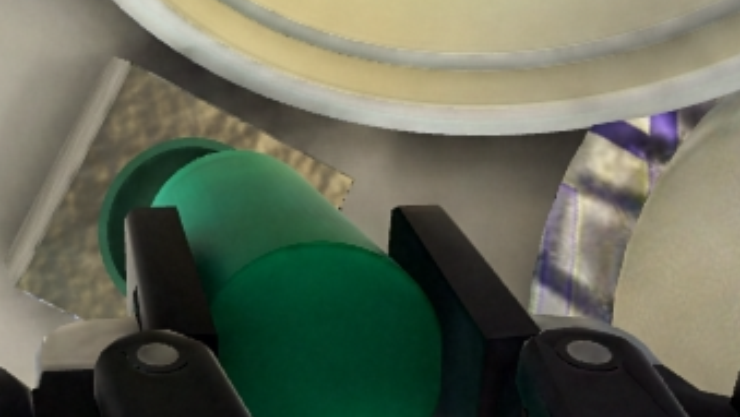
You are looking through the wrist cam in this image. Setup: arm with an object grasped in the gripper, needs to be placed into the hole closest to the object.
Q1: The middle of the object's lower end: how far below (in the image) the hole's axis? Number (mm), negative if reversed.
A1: -4.6

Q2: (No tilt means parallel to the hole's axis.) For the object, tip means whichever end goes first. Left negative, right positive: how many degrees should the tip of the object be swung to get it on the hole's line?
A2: -6°

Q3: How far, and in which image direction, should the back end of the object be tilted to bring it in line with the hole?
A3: 6° to the right

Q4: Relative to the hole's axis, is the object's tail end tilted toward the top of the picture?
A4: no

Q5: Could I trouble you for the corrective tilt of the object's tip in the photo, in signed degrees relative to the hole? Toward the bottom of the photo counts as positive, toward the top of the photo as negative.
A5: +3°
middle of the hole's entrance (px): (190, 230)
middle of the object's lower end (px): (234, 239)
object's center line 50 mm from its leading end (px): (303, 341)
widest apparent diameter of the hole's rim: 167 px
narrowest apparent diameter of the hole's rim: 162 px
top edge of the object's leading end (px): (236, 149)
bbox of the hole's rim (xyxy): [107, 146, 271, 312]
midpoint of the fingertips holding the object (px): (278, 273)
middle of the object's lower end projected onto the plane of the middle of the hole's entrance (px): (188, 205)
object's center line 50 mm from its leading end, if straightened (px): (342, 316)
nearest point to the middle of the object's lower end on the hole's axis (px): (236, 267)
